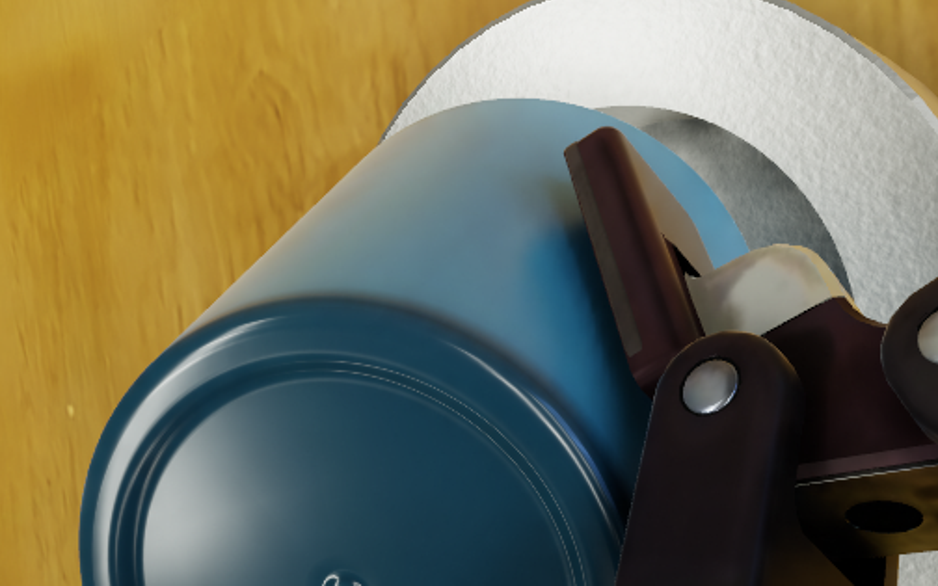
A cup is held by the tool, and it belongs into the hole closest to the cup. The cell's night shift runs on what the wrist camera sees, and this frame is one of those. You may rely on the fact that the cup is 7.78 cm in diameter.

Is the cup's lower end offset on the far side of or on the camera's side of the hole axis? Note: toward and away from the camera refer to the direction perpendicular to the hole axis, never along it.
Far side
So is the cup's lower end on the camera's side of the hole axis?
No
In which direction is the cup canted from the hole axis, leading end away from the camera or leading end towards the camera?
Away
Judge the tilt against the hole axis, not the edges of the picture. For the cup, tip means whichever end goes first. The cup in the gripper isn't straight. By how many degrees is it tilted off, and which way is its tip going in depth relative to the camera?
15°, tip away from the camera
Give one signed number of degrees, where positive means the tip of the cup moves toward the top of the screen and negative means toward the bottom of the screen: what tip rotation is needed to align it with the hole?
-14
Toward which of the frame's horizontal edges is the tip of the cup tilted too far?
Toward the top edge
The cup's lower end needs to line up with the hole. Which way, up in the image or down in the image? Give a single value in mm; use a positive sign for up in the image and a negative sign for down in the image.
-4.0
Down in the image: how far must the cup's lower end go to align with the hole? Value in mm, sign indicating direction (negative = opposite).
4.0
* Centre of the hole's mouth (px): (618,340)
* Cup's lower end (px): (522,336)
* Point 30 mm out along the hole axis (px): (534,360)
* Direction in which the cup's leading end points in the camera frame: [0.22, -0.18, 0.96]
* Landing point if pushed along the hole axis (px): (564,328)
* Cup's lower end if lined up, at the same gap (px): (578,349)
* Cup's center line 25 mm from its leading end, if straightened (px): (437,353)
